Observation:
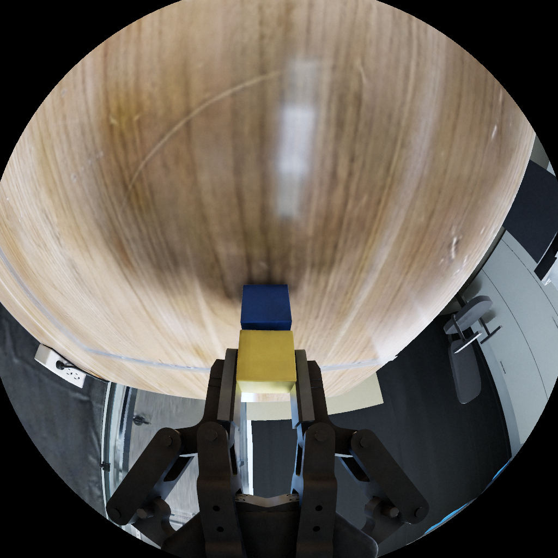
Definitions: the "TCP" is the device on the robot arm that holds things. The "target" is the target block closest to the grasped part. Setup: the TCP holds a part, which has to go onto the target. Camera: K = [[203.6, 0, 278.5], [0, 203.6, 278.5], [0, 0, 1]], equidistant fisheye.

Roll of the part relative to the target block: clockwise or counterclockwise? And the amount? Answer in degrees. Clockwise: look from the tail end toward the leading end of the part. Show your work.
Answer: Across its leading end, its midline runs from (241, 340) to (290, 341)
Matched to the target block, that would run from (241, 341) to (290, 341)
So it's rolled about 1° clockwise
Answer: Clockwise, 1°

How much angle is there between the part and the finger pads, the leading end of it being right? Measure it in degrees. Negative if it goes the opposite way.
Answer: 0

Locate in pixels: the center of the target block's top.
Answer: (266, 334)

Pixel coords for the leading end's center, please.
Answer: (266, 341)

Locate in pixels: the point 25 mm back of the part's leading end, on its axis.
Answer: (265, 386)

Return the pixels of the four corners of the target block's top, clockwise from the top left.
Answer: (239, 322), (292, 321), (288, 344), (244, 345)

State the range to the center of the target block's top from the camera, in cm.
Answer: 10.9 cm

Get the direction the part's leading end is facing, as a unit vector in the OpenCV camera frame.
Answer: [-0.03, -0.72, 0.69]

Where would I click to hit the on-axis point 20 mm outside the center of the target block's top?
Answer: (267, 370)

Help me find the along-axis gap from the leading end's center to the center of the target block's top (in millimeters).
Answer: 2.8 mm

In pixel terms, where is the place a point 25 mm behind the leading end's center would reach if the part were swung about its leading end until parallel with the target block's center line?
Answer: (267, 386)

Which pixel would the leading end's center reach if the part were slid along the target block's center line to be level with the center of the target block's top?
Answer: (265, 337)
